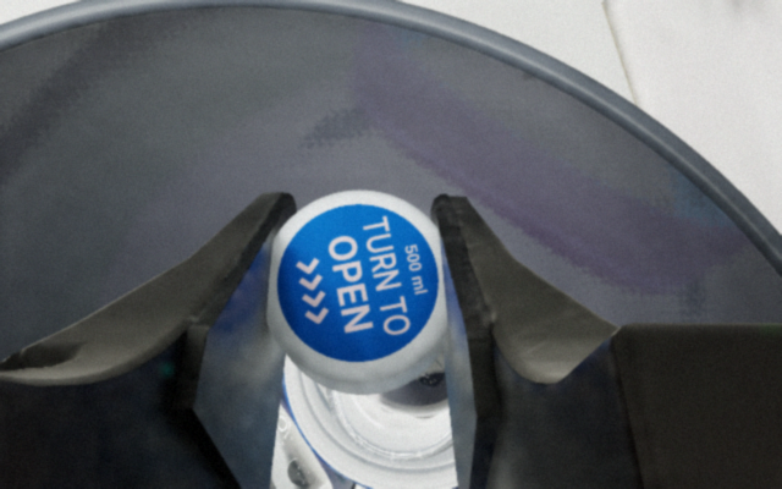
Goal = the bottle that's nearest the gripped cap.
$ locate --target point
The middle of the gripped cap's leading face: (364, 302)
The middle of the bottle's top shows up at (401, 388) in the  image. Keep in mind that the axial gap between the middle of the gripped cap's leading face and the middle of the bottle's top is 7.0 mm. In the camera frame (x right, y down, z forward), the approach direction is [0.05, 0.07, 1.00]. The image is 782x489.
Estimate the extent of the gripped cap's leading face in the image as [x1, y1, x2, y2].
[273, 215, 455, 394]

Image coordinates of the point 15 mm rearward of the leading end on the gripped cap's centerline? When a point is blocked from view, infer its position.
(358, 283)

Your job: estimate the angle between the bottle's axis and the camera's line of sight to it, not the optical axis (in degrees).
6 degrees

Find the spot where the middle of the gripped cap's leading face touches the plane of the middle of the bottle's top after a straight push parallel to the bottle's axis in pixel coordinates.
(367, 302)

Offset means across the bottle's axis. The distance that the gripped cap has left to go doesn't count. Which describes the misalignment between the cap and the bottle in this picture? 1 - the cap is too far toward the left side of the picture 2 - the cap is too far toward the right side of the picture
1

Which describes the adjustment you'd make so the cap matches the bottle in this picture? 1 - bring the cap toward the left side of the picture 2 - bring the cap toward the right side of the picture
2

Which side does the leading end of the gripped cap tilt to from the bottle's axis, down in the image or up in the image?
Down

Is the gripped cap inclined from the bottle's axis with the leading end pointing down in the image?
Yes

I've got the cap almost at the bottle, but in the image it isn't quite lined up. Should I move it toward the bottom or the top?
bottom

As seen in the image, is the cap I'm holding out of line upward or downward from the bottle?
upward
